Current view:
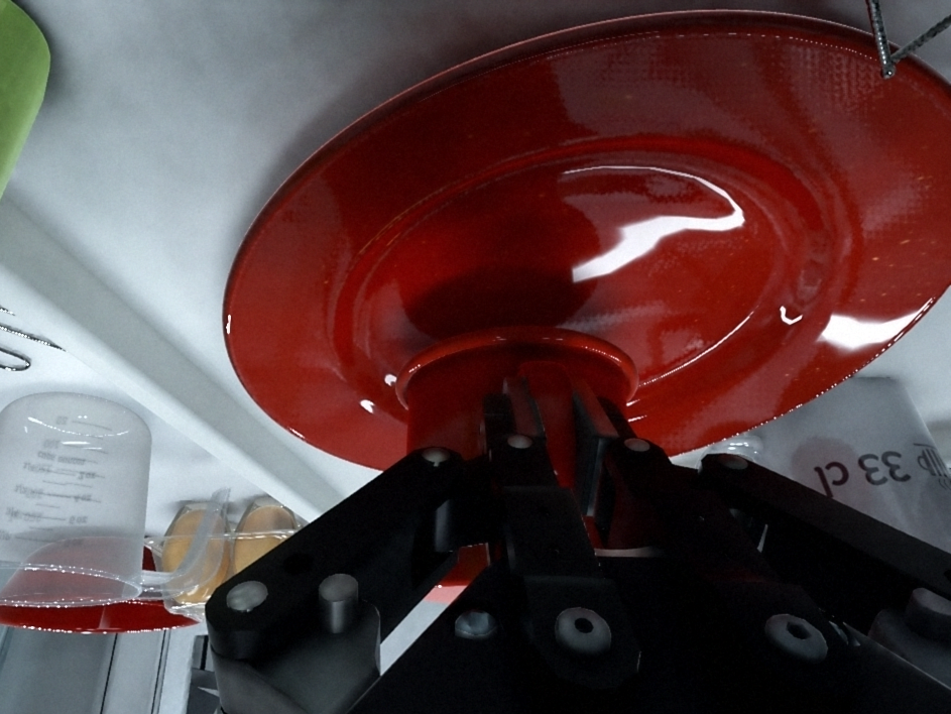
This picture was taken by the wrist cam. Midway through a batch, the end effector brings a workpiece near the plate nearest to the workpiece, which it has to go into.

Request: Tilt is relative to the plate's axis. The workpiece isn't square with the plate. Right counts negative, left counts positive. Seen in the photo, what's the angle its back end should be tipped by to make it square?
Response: -6°
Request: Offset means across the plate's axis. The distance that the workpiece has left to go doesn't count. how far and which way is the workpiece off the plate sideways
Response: 26.2 mm left
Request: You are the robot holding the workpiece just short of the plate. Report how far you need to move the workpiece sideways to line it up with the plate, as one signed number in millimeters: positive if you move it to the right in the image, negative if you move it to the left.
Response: +26.2 mm
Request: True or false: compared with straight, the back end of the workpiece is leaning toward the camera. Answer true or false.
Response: false
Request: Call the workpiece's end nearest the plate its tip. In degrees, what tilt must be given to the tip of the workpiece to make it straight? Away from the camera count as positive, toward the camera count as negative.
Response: +4°
